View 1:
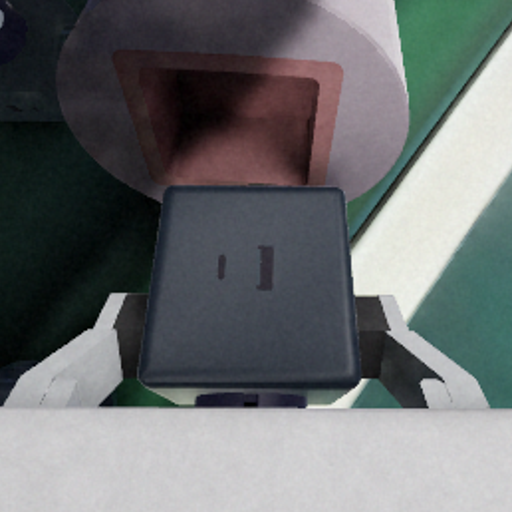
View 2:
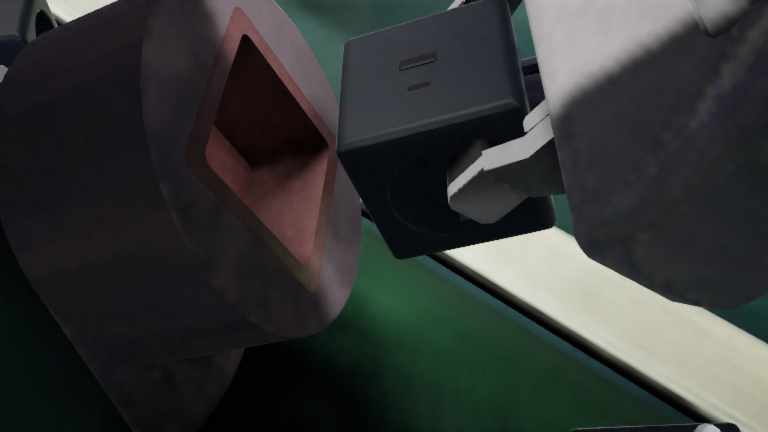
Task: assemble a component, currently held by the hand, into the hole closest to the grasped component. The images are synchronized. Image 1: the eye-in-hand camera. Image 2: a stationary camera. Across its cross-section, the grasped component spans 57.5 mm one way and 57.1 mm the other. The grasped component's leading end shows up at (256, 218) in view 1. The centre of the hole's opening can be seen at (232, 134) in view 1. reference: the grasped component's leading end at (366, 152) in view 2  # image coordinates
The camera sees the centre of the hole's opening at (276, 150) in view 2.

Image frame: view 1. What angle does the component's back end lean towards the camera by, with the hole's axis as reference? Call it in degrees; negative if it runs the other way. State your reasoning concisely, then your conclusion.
If it were straight, the component would be seen about 59° from end-on
It's seen about 65° from end-on
Its back end leans 65 - 59 = 6° further from the camera, so its leading end points nearer to the camera
So: -6
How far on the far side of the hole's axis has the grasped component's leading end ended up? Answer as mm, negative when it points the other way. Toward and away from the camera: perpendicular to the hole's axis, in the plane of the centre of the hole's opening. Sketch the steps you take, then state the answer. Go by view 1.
View 1: leading end at (256, 218), hole at (232, 134)
View 2: leading end at (366, 152), hole at (276, 150)
Let g be the gap along the axis, d the offset away from view 1's camera, and s the offset to the right in view 1
s ≈ 12.9 mm
In view 1 it looks 28.5 mm out along the axis: 0.76 g + 0.65 d - 0.03 s = 28.5
In view 2 it looks 9.5 mm across the axis (down is positive): 0.84 d - 0.54 s = 9.5
Solving: g = 21.2 mm, d = 19.6 mm
So: 19.6
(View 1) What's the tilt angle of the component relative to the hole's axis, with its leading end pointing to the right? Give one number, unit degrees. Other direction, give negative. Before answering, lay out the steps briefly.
Leading end at (256, 218)
50 mm back along its center line: (252, 369)
If it were straight, that would be at (239, 365)
The difference has a component of 14.8 px to the right
At about 3.33 px/mm, that's 14.8 / 3.33 = 4.4 mm
Its back end leans asin(4.4 / 50) = 5° that way, so its leading end points to the left
So: -5
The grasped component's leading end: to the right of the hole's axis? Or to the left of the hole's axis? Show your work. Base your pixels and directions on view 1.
Leading end at (256, 218), hole at (232, 134)
Gap along the axis ≈ 21.3 mm
Pushed straight in, it lands at (261, 171)
Its miss has a component of 34.4 px to the right
Scale that way ≈ 2.67 px/mm
Offset = 34.4 / 2.67 = 12.9 mm
So: right
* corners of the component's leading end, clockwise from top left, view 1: (167, 180), (341, 182), (323, 247), (191, 245)
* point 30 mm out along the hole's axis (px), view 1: (219, 205)
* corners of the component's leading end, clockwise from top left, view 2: (339, 42), (391, 151), (391, 261), (330, 154)
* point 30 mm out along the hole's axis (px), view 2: (357, 126)
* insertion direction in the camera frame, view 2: [-0.90, 0.22, 0.38]
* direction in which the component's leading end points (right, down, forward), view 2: [-0.94, 0.21, 0.26]
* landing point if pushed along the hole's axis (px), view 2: (312, 167)
